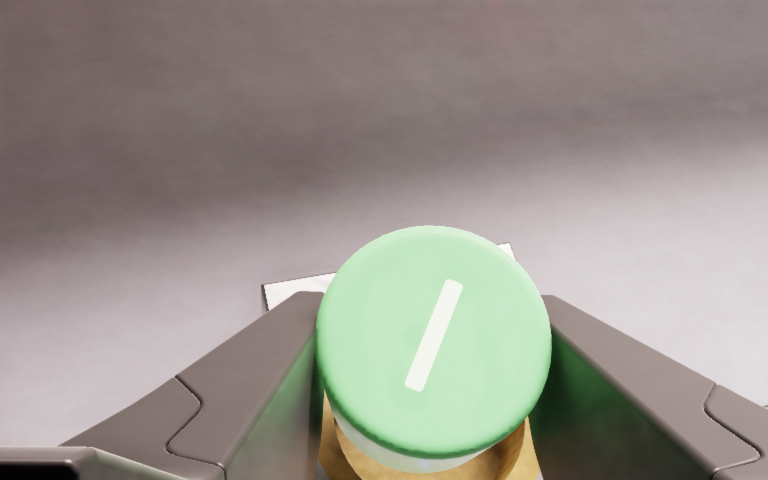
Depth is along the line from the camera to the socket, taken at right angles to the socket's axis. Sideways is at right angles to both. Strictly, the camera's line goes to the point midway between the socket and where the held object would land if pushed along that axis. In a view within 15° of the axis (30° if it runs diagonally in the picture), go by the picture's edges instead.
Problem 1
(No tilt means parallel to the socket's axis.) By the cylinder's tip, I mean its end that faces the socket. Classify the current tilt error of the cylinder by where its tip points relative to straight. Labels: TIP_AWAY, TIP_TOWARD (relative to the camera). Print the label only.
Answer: TIP_AWAY

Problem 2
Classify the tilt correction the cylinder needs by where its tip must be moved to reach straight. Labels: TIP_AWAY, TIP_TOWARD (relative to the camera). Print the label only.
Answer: TIP_TOWARD

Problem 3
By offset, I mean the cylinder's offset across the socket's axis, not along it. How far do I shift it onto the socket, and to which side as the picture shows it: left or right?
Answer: 3.9 mm to the right
